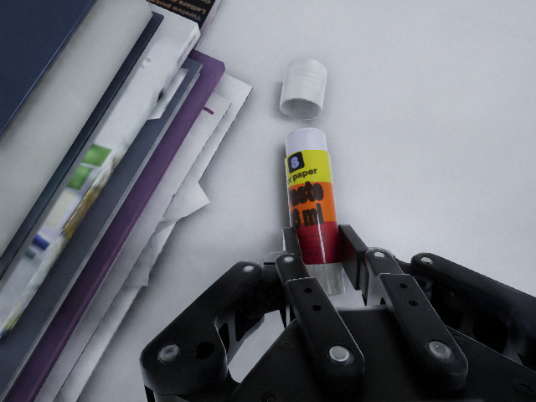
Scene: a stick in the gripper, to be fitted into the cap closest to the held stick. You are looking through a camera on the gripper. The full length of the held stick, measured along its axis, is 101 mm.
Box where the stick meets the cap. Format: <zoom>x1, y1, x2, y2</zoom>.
<zoom>210, 50, 440, 280</zoom>
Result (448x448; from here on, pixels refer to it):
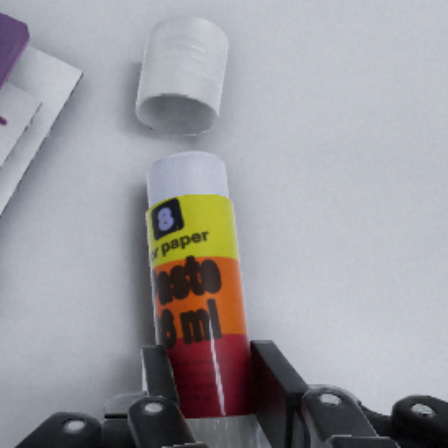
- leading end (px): [184, 166]
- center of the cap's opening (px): [175, 116]
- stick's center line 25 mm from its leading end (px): [191, 235]
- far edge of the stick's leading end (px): [182, 180]
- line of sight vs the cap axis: 61°
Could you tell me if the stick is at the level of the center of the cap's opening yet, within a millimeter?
no
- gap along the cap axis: 18 mm
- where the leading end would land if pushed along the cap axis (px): [191, 118]
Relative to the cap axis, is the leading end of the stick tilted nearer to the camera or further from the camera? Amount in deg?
1° further
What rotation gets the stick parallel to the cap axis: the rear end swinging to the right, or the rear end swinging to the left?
left
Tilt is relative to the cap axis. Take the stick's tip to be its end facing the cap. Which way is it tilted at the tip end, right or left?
left
